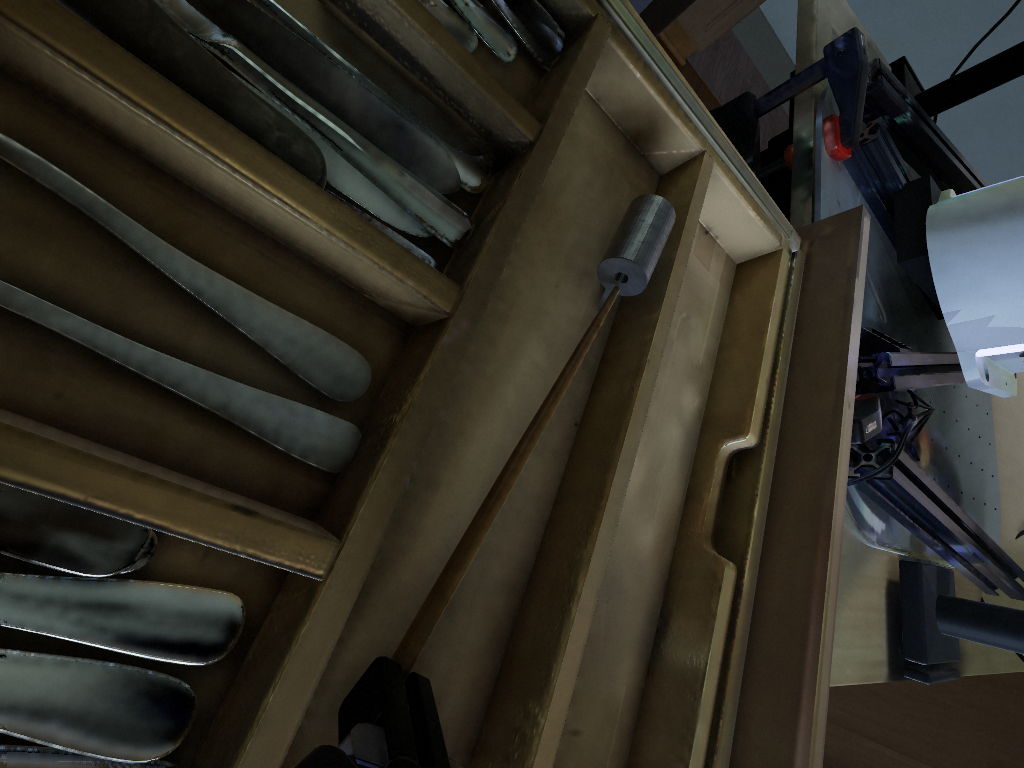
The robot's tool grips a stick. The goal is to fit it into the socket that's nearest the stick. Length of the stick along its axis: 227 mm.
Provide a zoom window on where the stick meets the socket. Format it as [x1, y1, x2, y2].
[560, 250, 660, 350]
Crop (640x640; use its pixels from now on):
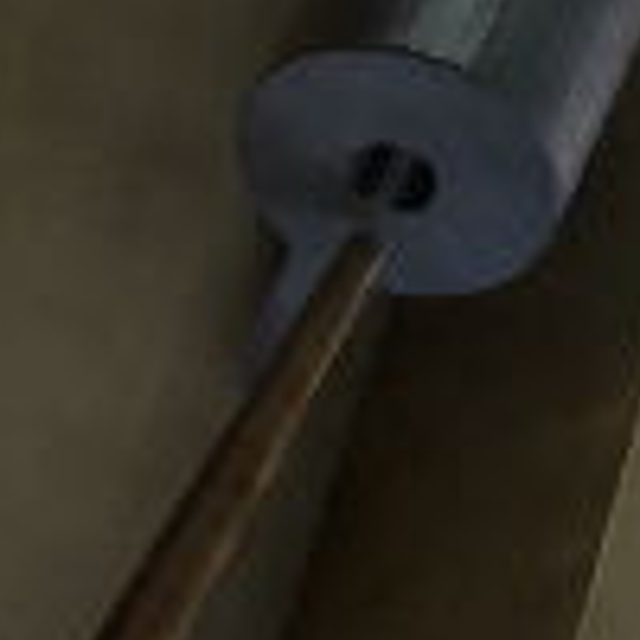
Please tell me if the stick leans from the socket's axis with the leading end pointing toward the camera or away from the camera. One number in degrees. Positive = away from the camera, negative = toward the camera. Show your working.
Leading end at (367, 240)
30 mm back along its center line: (209, 517)
If it were straight, that would be at (228, 532)
The difference has a component of 5.1 px toward the camera
At about 7.86 px/mm, that's 5.1 / 7.86 = 0.6 mm
Its rear end leans asin(0.6 / 30) = 1° that way, so its leading end points away from the camera
=> 1
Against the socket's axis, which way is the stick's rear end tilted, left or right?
Left
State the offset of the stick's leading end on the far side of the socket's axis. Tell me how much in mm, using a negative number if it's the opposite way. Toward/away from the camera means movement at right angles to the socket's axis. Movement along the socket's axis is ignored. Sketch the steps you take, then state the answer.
Leading end at (367, 240), socket at (392, 178)
Gap along the axis ≈ 3.3 mm
Pushed straight in, it lands at (381, 210)
Its miss has a component of 33.8 px away from the camera
Scale that way ≈ 8.93 px/mm
Offset = 33.8 / 8.93 = 3.8 mm
=> 3.8
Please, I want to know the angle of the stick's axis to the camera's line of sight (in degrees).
48 degrees
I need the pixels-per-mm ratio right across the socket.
13.1
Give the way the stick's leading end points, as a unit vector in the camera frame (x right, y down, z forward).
[0.48, -0.77, 0.42]
